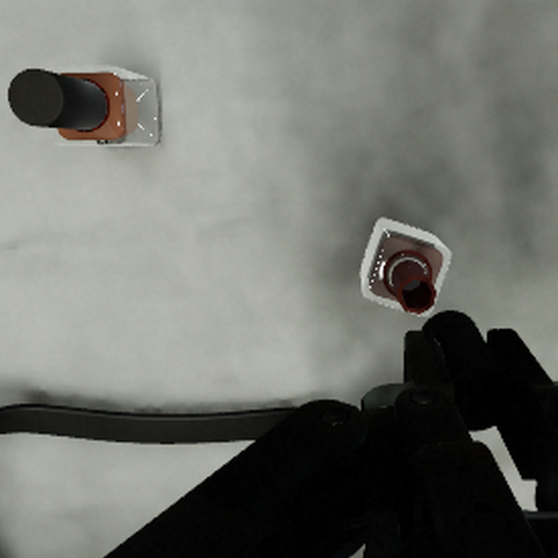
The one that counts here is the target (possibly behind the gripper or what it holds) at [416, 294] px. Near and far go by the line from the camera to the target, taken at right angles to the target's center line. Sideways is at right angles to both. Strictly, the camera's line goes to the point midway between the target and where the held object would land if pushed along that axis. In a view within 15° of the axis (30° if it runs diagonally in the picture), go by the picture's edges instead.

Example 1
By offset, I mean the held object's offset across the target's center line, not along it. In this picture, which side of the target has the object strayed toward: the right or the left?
It has strayed toward the right.
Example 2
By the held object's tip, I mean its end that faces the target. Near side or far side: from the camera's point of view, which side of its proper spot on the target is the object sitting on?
Far side
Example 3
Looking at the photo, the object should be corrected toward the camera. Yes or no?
Yes
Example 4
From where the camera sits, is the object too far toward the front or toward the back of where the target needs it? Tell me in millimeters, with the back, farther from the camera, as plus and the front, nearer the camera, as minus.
+10 mm
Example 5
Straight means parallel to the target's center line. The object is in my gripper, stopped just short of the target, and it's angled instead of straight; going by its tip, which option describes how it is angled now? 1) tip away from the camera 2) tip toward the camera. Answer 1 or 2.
2
